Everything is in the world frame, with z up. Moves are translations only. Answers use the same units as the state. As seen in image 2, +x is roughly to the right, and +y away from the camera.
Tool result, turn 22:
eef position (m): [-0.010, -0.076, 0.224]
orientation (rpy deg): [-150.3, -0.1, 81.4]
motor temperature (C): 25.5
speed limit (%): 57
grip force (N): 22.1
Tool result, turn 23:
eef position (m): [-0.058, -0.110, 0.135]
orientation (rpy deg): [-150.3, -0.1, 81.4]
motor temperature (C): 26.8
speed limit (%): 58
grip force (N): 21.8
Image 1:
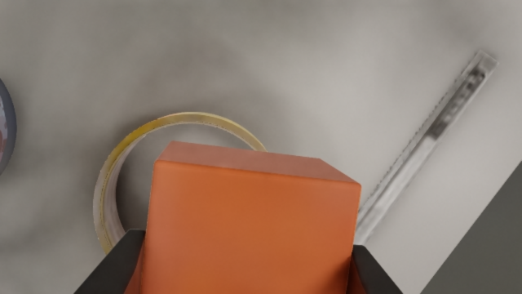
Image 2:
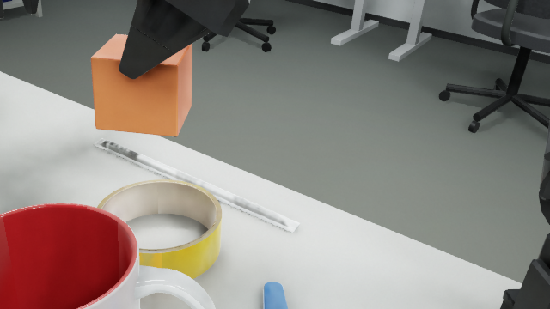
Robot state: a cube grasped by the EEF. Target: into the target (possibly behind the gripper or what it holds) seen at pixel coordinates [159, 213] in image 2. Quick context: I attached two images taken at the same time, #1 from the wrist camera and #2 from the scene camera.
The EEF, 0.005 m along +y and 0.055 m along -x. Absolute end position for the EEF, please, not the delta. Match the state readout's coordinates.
[-0.113, -0.105, 0.135]
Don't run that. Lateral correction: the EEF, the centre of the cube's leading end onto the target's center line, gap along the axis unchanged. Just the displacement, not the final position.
[0.009, -0.018, 0.000]
